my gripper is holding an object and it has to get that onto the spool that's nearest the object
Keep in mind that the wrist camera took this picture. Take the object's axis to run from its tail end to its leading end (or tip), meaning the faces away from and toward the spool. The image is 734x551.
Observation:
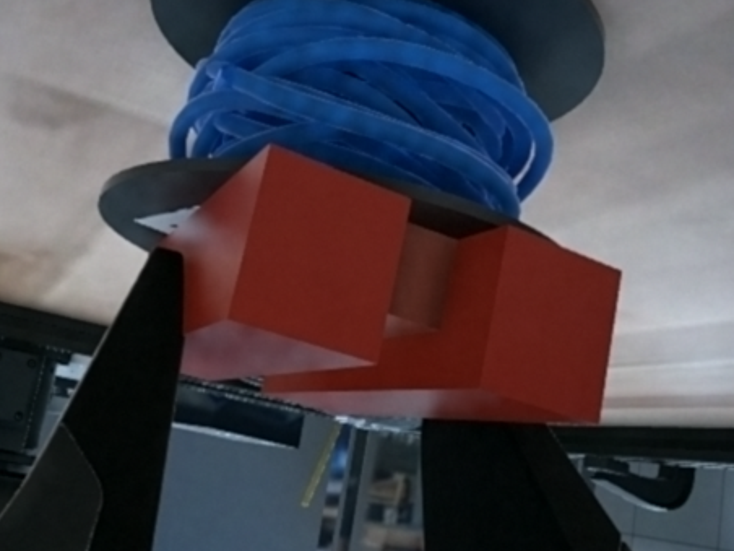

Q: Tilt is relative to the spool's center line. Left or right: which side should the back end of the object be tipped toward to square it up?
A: Right

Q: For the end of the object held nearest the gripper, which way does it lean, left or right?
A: left

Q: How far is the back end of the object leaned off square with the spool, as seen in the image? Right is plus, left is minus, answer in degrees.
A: -2°

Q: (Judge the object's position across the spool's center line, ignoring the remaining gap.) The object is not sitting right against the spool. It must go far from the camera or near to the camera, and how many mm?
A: Far from the camera, by 9.1 mm.

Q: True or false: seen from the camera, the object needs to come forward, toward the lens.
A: False

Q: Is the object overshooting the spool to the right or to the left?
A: right

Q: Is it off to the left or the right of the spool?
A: right

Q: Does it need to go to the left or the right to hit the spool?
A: left
